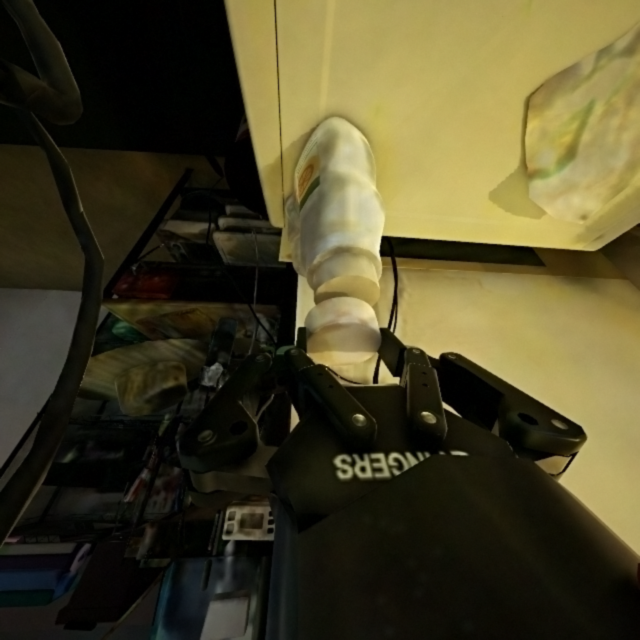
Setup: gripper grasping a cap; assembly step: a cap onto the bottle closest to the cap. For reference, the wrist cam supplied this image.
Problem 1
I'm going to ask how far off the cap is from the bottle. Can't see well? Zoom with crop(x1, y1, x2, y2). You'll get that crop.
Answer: crop(280, 250, 410, 380)
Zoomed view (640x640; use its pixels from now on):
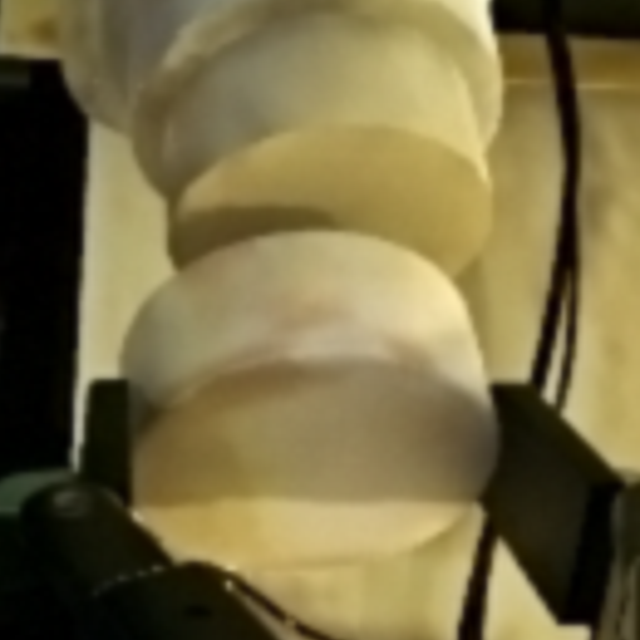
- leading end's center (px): [293, 357]
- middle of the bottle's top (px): [328, 238]
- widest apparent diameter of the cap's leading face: 349 px
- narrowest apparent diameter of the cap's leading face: 231 px
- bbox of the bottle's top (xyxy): [167, 126, 492, 324]
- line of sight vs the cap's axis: 49°
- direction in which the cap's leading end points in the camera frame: [-0.04, -0.73, 0.68]
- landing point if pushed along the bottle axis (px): [287, 294]
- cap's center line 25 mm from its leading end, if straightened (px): [306, 488]
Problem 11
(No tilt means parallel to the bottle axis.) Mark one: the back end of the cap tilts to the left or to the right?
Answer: right
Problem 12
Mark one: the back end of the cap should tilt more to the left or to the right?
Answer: left
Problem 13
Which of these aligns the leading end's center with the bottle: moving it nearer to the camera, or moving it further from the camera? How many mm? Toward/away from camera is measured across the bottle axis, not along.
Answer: nearer, 15.4 mm
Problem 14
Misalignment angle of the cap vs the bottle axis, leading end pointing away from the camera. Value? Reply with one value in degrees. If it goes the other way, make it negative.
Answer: 11
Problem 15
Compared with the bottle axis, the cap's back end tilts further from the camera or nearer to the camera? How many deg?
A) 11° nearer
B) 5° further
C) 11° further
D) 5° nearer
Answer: A
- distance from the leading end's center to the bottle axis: 17.5 mm
